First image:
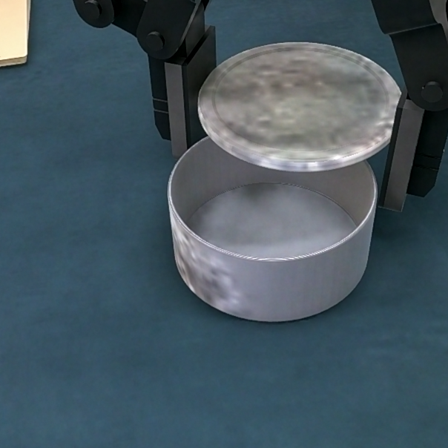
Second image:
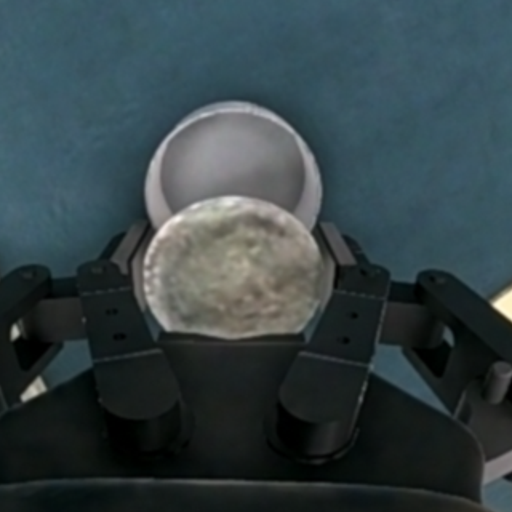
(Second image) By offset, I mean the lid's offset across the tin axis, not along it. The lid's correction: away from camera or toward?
Toward the camera.
